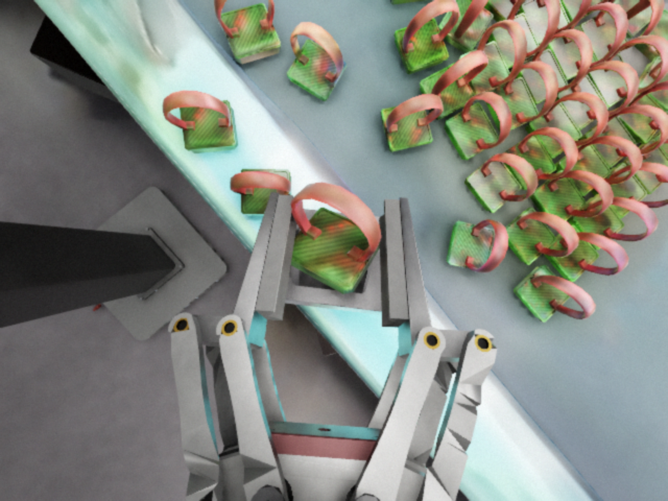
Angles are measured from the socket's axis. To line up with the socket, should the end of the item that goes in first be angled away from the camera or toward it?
away
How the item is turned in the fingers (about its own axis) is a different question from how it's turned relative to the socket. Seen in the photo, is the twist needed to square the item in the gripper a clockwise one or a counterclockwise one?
It's a counterclockwise twist.
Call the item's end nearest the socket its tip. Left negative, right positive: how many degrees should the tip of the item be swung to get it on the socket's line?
2°
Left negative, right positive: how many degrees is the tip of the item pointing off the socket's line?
-2°
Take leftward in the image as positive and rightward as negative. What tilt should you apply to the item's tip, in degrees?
-2°
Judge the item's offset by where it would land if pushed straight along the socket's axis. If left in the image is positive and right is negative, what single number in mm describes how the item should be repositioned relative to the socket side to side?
+1 mm
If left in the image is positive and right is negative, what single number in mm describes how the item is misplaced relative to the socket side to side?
-1 mm
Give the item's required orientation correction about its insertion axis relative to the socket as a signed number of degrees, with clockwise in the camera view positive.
-24°
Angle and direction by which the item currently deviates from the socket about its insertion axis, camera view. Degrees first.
24° clockwise
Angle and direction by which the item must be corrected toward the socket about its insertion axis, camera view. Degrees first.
24° counterclockwise
